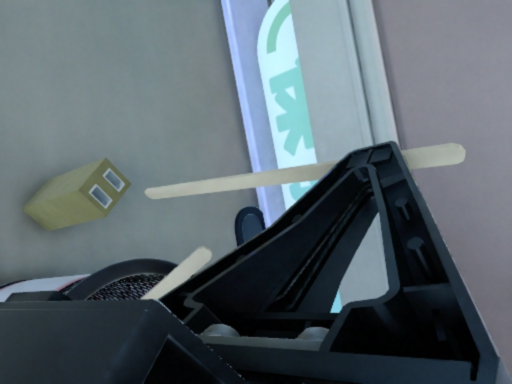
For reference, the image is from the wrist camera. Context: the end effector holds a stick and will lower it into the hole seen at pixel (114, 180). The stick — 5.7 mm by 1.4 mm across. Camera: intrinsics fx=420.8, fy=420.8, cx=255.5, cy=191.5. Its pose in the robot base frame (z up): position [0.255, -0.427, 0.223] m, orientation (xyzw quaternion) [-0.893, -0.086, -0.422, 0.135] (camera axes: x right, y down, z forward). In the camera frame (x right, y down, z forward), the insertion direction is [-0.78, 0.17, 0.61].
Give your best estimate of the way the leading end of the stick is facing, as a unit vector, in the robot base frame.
[0.06, 0.11, -0.99]
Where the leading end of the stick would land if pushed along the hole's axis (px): [136, 197]

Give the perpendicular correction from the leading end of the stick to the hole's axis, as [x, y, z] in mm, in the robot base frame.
[-13.0, 4.9, 0.0]

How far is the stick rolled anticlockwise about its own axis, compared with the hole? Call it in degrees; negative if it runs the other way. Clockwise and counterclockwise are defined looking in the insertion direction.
0
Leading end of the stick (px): [147, 194]

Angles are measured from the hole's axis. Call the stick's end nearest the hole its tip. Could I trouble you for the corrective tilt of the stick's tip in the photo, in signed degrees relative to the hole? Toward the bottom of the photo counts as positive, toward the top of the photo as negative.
+4°

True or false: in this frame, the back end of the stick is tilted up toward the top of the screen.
False
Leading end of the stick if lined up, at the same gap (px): [125, 176]
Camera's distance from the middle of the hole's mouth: 20.6 cm
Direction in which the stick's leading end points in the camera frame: [-0.72, 0.08, 0.68]

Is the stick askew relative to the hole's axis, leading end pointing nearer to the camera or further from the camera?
Further

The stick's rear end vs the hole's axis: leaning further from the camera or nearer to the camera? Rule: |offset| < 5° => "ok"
Nearer

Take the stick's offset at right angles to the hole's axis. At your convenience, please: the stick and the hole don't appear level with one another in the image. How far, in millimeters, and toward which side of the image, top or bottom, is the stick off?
Toward the bottom, 10.7 mm

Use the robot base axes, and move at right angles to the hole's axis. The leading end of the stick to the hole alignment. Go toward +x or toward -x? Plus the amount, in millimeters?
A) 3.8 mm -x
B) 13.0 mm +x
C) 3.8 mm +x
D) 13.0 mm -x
D

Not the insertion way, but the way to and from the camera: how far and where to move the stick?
8.8 mm closer to the camera
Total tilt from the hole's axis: 8°
